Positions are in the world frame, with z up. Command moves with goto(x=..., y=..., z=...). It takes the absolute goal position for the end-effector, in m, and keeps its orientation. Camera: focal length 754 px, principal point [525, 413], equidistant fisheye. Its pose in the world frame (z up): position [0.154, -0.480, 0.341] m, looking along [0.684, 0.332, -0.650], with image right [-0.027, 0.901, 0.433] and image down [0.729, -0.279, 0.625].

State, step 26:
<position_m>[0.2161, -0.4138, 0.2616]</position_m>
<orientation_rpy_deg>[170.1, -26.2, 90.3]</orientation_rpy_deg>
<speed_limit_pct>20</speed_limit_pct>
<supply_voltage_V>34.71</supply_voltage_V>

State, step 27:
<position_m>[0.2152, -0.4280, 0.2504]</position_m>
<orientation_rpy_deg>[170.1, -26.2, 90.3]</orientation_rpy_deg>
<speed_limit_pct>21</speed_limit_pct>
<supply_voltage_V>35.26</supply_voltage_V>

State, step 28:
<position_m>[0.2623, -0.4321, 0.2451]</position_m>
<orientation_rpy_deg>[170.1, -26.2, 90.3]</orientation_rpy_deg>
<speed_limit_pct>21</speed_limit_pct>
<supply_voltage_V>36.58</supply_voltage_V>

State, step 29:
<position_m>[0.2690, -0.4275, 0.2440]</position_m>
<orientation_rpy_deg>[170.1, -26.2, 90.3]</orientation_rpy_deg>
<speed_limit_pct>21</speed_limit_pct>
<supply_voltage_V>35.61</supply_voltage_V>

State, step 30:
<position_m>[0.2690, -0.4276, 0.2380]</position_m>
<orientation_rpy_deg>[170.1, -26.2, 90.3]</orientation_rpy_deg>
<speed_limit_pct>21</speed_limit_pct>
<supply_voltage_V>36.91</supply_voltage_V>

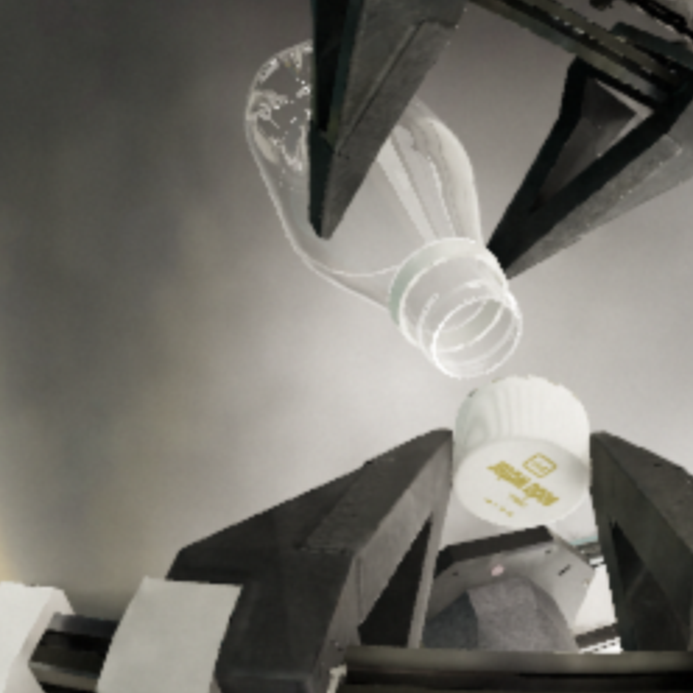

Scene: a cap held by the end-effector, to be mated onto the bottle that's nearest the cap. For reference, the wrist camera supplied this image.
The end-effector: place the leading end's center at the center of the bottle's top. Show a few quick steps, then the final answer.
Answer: Now at [0.2690, -0.4276, 0.2380]
Move by [-0.0078, -0.0002, -0.0248]
x: 0.2690 - 0.0078 = 0.2612
y: -0.4276 - 0.0002 = -0.4278
z: 0.2380 - 0.0248 = 0.2132
Answer: goto(x=0.2612, y=-0.4278, z=0.2132)
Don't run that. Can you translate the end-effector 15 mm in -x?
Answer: goto(x=0.2540, y=-0.4276, z=0.2380)
